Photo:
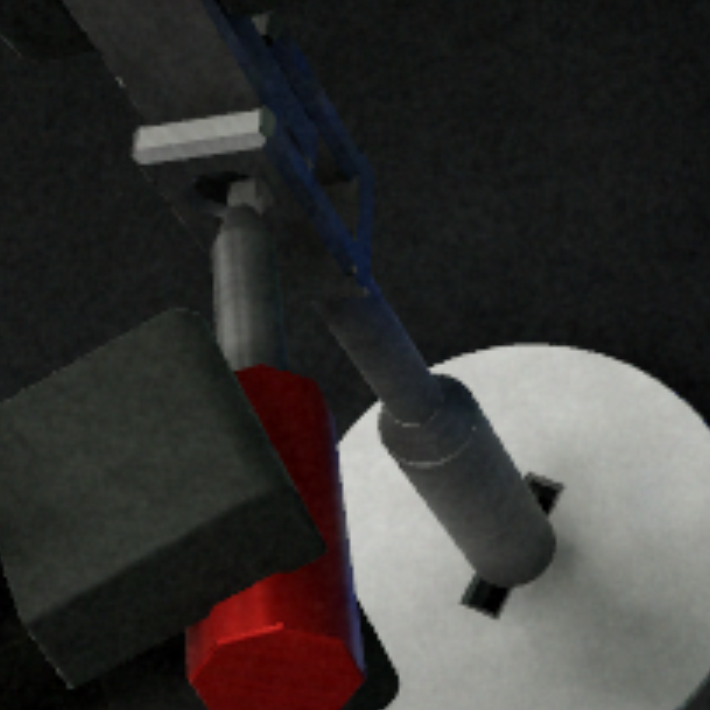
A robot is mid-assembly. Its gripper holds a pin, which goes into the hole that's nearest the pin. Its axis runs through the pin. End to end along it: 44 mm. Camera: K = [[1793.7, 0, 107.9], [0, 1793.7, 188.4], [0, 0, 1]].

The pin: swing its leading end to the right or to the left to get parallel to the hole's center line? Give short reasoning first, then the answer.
Leading end at (241, 214)
30 mm back along its center line: (263, 507)
If it were straight, that would be at (207, 579)
The difference has a component of 46.9 px to the right
At about 14.65 px/mm, that's 46.9 / 14.65 = 3.2 mm
Its tail end leans asin(3.2 / 30) = 6° that way, so its leading end points to the left
Final answer: Right
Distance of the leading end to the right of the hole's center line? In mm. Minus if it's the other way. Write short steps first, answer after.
Leading end at (241, 214), hole at (228, 194)
Gap along the axis ≈ 2.4 mm
Pushed straight in, it lands at (243, 189)
Its miss has a component of 14.6 px to the right
Scale that way ≈ 12.51 px/mm
Offset = 14.6 / 12.51 = 1.2 mm
Final answer: 1.2
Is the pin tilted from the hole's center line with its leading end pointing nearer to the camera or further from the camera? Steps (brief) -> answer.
If it were straight, the pin would be seen about 60° from end-on
It's seen about 40° from end-on
Its tail end leans 60 - 40 = 20° nearer to the camera, so its leading end points further from the camera
Final answer: Further
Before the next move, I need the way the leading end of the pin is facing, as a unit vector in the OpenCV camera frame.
[0.01, -0.64, 0.77]
